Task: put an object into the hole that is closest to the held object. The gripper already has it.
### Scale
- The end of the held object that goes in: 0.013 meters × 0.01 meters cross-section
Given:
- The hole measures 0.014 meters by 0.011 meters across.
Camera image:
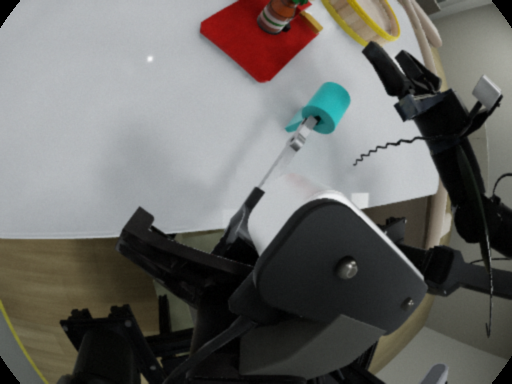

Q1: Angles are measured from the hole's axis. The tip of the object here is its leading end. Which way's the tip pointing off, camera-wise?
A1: Toward the camera.
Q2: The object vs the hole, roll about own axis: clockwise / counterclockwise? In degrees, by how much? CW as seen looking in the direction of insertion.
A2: Unclear from this view: probably between 18° clockwise and 15° counterclockwise. A closer look or another angle would help.
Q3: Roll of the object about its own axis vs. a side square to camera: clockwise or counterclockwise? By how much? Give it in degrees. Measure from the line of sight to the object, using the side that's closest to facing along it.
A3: Hard to tell from this view: somewhere between 25° clockwise and 8° counterclockwise. A closer look or another angle would help.
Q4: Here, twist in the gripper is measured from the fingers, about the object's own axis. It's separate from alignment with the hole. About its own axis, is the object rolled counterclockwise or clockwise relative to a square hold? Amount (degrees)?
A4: Can't tell exactly from this view: probably between 9° clockwise and 23° counterclockwise. I'd look again from closer, or from another side.
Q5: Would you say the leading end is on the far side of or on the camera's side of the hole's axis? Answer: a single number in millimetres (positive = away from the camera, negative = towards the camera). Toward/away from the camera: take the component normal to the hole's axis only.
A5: 2.1
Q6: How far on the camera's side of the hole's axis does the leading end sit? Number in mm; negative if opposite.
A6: -2.1
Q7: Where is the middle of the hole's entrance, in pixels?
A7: (317, 120)
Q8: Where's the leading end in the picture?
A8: (311, 119)
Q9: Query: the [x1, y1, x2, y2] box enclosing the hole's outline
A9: [310, 115, 325, 125]
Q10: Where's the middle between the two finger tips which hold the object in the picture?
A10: (250, 220)
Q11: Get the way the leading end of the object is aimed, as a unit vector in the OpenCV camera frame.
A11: [0.57, -0.82, 0.10]
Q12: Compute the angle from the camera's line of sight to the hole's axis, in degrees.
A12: 53°
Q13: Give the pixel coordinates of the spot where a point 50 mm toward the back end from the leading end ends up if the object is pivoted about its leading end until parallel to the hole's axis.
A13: (286, 152)
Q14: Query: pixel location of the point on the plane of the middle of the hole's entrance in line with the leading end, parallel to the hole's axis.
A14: (312, 118)
